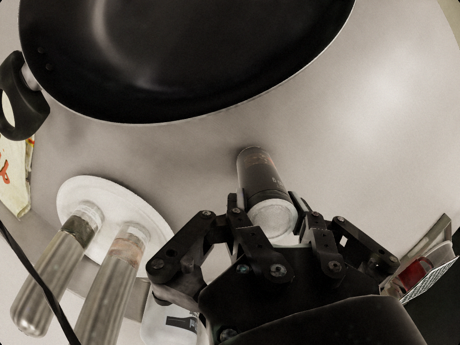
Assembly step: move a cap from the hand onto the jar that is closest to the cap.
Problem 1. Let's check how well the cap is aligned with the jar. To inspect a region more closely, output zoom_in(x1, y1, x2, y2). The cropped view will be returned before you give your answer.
zoom_in(220, 150, 330, 260)
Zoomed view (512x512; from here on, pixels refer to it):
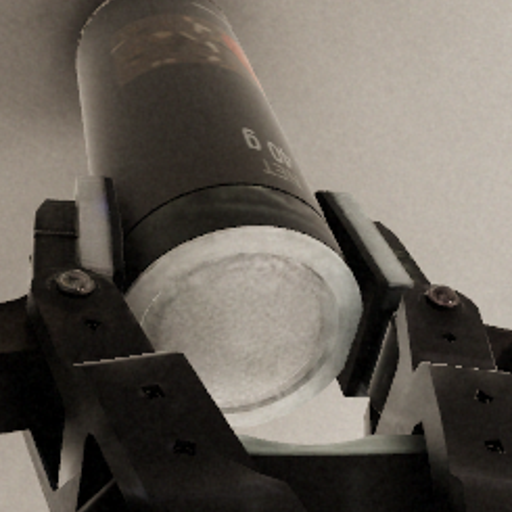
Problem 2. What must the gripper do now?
Swing the cap's rear end 4° farther from the camera, pivoting on its leading end. Then push it straight on.
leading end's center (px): (224, 290)
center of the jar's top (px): (223, 282)
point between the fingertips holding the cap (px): (203, 226)
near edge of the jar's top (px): (195, 188)
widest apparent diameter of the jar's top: 236 px
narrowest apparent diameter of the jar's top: 177 px
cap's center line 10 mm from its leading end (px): (235, 327)
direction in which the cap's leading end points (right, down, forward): [-0.01, -0.41, 0.91]
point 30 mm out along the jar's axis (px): (259, 413)
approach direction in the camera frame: [-0.02, -0.47, 0.88]
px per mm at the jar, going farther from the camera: 4.4
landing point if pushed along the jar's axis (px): (222, 282)
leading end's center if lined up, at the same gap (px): (225, 291)
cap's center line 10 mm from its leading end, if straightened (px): (235, 330)
